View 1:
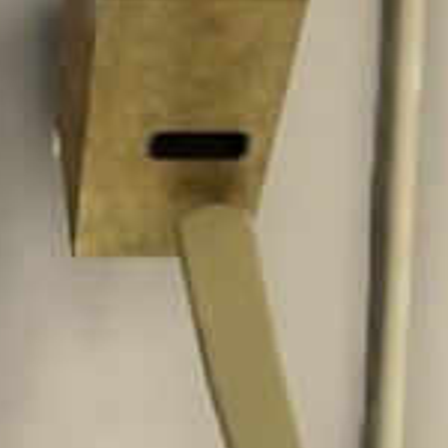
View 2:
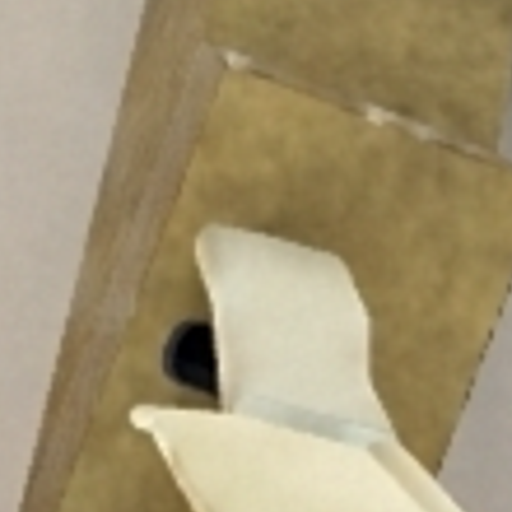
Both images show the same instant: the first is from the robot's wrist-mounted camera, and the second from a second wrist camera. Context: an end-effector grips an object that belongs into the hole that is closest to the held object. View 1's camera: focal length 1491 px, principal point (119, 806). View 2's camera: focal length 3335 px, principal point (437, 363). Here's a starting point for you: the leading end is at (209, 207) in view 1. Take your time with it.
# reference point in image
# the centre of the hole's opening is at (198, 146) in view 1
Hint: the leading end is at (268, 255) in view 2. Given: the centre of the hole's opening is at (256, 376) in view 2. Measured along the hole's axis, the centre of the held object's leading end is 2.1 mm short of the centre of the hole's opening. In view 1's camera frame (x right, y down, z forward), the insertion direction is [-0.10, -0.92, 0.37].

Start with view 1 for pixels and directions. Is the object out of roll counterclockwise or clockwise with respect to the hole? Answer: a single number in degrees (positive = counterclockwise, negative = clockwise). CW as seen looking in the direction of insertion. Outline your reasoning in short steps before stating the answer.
Across its leading end, its midline runs from (176, 210) to (243, 204)
Matched to the hole, that would run from (176, 207) to (243, 207)
So it's rolled about 6° counterclockwise
So: 6

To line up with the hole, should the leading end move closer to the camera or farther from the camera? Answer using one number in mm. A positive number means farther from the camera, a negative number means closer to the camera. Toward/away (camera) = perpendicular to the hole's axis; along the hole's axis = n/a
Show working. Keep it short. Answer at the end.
Leading end at (209, 207), hole at (198, 146)
Gap along the axis ≈ 2.1 mm
Pushed straight in, it lands at (208, 196)
Its miss has a component of 51.3 px farther from the camera
Scale that way ≈ 5.16 px/mm
Offset = 51.3 / 5.16 = 9.9 mm
So: -9.9

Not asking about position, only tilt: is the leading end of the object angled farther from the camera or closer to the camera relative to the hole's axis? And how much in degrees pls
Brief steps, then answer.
If it were straight, the object would be seen about 47° from end-on
It's seen about 46° from end-on
Its tail end leans 47 - 46 = 1° closer to the camera, so its leading end points farther from the camera
So: 1 degree farther

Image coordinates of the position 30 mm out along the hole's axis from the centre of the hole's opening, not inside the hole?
(225, 314)

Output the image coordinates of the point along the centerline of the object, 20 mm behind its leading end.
(228, 313)

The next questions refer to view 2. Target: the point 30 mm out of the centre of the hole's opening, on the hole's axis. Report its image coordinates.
(292, 441)

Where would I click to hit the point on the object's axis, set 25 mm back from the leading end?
(294, 302)

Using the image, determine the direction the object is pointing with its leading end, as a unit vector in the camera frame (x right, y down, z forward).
[-0.12, -0.17, 0.98]

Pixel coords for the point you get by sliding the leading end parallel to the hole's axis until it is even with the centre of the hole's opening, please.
(265, 252)

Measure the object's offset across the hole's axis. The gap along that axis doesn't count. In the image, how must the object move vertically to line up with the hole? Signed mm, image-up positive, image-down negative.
-9.9 mm

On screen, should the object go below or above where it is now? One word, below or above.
below
